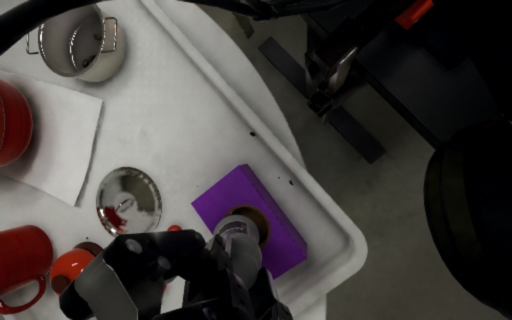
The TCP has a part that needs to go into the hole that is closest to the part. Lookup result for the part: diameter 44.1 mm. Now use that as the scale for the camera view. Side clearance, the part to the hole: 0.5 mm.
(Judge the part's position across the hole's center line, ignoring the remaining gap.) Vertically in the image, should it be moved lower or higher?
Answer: Higher
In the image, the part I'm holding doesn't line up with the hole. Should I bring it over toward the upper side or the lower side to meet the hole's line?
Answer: upper
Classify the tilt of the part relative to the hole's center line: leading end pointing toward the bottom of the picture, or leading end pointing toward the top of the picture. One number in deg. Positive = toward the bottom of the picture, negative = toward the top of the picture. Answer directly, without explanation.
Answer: 0
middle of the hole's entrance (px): (245, 229)
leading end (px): (236, 237)
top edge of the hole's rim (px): (245, 206)
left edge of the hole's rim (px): (224, 227)
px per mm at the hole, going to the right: 1.0
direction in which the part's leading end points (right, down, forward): [-0.09, -0.04, 1.00]
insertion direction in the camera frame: [0.22, -0.03, 0.98]
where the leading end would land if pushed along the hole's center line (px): (239, 233)
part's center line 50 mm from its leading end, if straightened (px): (216, 260)
